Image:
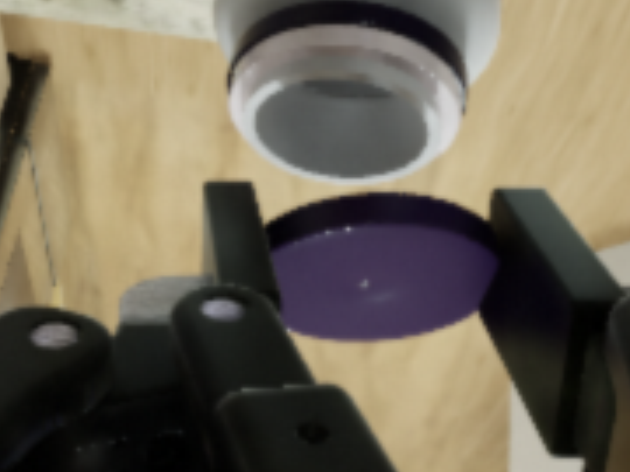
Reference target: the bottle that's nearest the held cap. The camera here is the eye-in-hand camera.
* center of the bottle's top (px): [339, 132]
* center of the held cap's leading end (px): [367, 259]
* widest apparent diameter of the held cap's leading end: 259 px
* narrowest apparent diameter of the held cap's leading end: 124 px
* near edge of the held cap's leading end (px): [377, 191]
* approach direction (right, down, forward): [0.20, -0.82, 0.53]
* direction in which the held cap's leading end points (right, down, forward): [0.04, -0.82, 0.56]
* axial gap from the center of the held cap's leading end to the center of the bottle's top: 23.2 mm
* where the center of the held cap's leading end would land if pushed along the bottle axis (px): [379, 134]
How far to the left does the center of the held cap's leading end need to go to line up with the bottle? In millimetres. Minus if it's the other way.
+6.3
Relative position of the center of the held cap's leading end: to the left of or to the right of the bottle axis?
right
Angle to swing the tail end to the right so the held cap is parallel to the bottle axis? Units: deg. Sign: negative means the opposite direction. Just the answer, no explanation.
-10
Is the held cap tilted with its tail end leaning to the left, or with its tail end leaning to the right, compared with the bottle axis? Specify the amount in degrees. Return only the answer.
right, 10 deg
